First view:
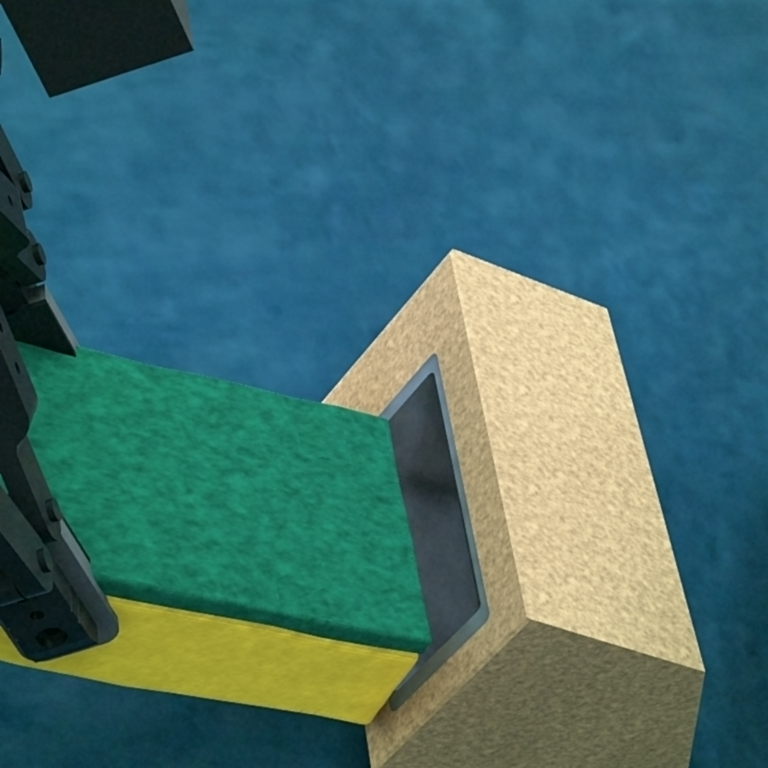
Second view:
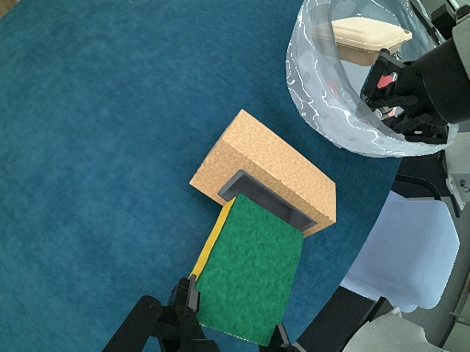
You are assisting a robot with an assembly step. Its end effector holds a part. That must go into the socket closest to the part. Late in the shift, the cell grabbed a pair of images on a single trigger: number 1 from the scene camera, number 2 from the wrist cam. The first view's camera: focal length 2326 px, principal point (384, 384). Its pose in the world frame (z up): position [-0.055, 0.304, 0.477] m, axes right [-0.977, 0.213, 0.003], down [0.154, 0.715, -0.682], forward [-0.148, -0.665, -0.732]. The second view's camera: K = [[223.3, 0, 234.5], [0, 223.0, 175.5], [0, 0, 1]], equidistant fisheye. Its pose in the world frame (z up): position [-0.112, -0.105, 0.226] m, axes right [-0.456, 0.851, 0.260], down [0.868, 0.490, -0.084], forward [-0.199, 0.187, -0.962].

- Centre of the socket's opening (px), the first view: (412, 529)
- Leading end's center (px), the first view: (382, 569)
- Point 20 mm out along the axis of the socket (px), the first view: (341, 507)
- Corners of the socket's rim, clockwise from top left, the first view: (434, 368), (481, 607), (390, 698), (353, 460)
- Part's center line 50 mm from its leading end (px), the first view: (186, 529)
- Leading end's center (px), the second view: (263, 219)
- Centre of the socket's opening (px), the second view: (266, 209)
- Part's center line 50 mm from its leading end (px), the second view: (244, 271)
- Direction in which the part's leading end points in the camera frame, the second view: [0.35, -0.70, 0.62]
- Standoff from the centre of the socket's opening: 3 mm
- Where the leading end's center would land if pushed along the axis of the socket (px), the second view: (264, 217)
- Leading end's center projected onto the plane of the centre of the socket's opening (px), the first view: (391, 572)

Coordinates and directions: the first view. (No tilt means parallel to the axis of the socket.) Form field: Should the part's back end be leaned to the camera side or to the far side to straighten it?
The back end should be leaned 4.5° to the camera side.

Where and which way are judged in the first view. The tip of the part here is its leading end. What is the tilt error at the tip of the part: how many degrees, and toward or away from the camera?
4.5° toward the camera

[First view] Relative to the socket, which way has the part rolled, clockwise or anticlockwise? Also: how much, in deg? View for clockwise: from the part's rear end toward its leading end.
Anticlockwise, 1.5°

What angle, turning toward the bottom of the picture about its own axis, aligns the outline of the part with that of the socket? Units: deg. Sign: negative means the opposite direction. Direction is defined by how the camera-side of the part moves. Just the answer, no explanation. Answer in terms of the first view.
1.5

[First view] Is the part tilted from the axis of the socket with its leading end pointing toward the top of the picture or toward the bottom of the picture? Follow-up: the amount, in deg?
Up, 4.8°

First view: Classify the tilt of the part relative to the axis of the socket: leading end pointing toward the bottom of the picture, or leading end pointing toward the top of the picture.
Up

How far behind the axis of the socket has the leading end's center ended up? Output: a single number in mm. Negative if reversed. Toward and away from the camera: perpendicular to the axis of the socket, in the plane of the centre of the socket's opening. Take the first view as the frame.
3

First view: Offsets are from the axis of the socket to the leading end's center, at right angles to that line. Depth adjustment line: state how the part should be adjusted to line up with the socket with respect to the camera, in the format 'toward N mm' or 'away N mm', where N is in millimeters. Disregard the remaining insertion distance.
toward 3 mm

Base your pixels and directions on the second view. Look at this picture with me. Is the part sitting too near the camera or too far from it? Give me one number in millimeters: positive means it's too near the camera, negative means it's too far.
-12 mm

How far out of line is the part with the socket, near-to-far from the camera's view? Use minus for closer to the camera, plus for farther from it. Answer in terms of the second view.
+12 mm

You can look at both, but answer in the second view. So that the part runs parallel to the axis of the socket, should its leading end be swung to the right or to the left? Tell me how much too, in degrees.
Left, 2.9°
